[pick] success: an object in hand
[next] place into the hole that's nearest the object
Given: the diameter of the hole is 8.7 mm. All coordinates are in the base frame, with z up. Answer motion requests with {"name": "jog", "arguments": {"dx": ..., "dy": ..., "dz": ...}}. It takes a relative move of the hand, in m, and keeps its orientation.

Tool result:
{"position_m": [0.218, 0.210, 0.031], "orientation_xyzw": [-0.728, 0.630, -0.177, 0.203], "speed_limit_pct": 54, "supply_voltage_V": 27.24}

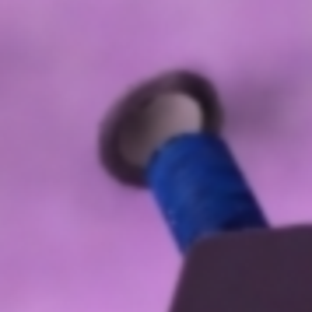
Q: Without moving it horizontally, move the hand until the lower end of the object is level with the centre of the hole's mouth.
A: {"name": "jog", "arguments": {"dx": 0.000, "dy": 0.000, "dz": -0.008}}
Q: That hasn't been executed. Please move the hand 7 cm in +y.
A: {"name": "jog", "arguments": {"dx": 0.000, "dy": 0.070, "dz": 0.000}}
